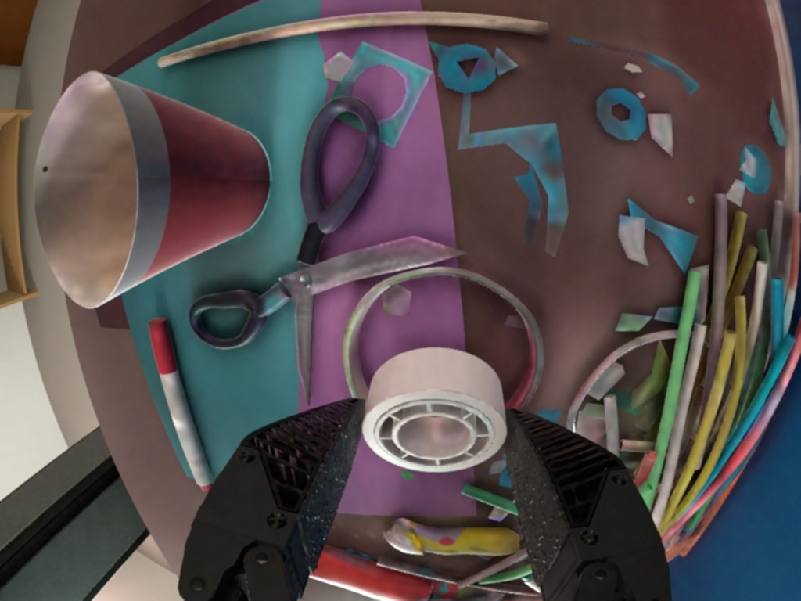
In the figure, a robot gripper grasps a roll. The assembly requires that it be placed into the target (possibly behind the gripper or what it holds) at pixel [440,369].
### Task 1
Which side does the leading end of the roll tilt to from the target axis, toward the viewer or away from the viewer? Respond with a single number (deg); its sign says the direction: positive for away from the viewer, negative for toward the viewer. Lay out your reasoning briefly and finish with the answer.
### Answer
If it were straight, the roll would be seen about 31° from end-on
It's seen about 49° from end-on
Its back end leans 49 - 31 = 18° away from the viewer, so its leading end points toward the viewer
Answer: -18
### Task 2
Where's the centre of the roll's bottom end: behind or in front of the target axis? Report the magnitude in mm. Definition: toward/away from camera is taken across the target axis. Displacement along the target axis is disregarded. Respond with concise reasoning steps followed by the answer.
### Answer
Leading end at (435, 396), target at (440, 369)
Gap along the axis ≈ 12.3 mm
Pushed straight in, it lands at (438, 381)
Its miss has a component of 12.1 px away from the viewer
Scale that way ≈ 2.09 px/mm
Offset = 12.1 / 2.09 = 5.8 mm
Answer: 5.8 mm behind
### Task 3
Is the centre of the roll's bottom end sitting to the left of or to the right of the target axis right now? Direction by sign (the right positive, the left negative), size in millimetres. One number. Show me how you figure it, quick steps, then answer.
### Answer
Leading end at (435, 396), target at (440, 369)
Gap along the axis ≈ 12.3 mm
Pushed straight in, it lands at (438, 381)
Its miss has a component of 0.1 px to the left
Scale that way ≈ 2.37 px/mm
Offset = 0.1 / 2.37 = 0.0 mm
Answer: 0.0
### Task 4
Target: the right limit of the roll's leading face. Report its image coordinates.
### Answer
(499, 400)
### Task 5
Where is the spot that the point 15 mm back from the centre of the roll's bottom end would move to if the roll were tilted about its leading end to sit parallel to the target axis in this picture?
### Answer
(431, 417)
